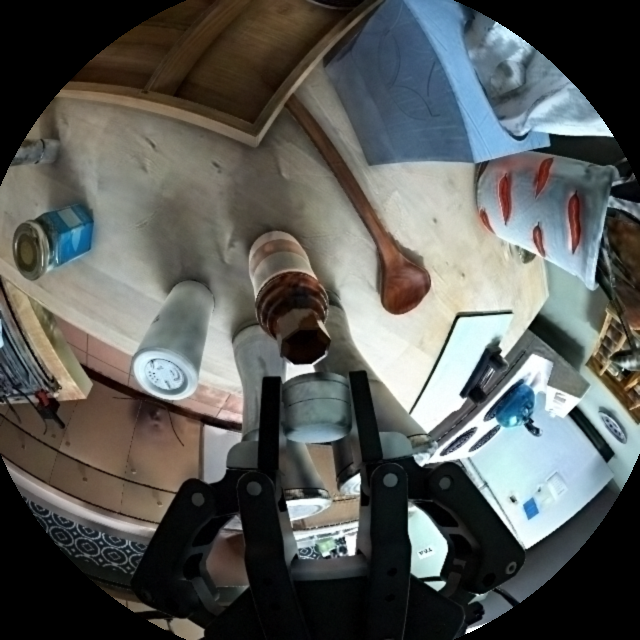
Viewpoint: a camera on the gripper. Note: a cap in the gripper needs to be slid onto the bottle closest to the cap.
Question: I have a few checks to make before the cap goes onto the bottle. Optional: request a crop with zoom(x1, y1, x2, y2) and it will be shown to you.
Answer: zoom(200, 280, 400, 480)
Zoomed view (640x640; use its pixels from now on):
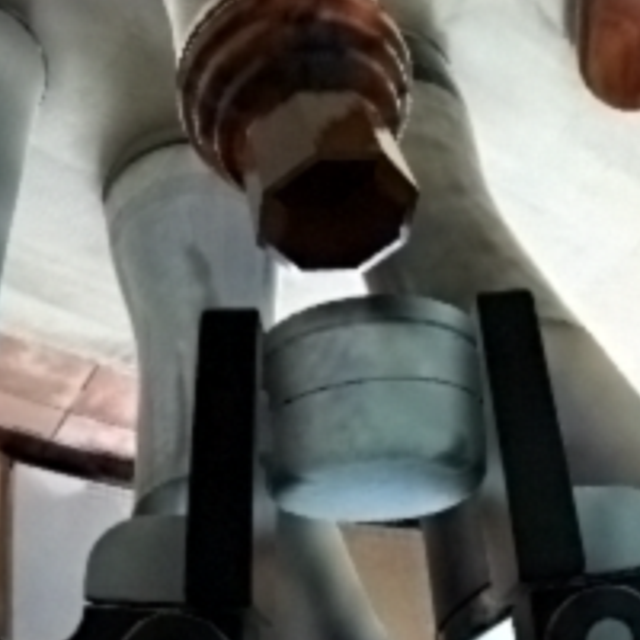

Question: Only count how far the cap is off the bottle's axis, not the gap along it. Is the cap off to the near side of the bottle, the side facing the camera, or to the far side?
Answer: far

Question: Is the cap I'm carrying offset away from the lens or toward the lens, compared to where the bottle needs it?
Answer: It's offset away from the lens.

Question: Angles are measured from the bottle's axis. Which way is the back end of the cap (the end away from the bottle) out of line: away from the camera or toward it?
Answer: Away from the camera

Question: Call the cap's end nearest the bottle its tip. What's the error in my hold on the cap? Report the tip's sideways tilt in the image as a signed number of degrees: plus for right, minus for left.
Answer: 13°

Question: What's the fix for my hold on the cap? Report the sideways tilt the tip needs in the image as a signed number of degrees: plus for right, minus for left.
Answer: -13°

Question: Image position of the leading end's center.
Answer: x=369, y=349

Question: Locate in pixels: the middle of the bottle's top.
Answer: x=338, y=218

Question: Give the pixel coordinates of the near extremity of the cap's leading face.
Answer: x=343, y=293

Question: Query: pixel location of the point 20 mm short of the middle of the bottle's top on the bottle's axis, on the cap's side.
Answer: x=372, y=317

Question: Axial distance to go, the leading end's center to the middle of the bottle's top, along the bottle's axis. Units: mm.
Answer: 18.0 mm

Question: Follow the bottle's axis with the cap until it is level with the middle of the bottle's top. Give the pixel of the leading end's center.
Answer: x=340, y=261
